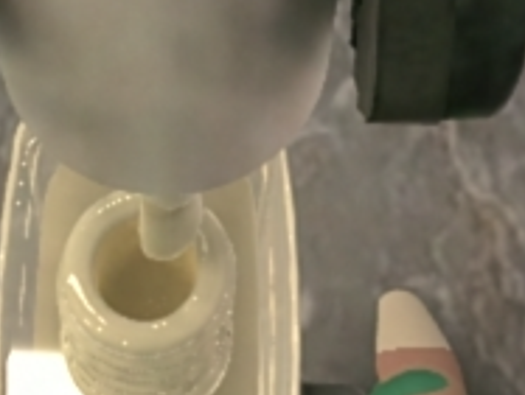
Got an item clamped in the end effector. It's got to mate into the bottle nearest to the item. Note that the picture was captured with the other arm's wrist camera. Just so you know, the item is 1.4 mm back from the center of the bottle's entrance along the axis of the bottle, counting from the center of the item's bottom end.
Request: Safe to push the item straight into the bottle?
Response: No. Shift the item 0.0017 m left and 0.0010 m toward the camera. Then push it straight in.
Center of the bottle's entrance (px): (145, 267)
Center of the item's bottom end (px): (172, 242)
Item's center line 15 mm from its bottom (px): (168, 146)
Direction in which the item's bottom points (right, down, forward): [0.01, 0.26, 0.97]
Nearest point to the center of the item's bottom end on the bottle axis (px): (145, 259)
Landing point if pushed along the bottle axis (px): (172, 250)
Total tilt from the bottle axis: 1.5°
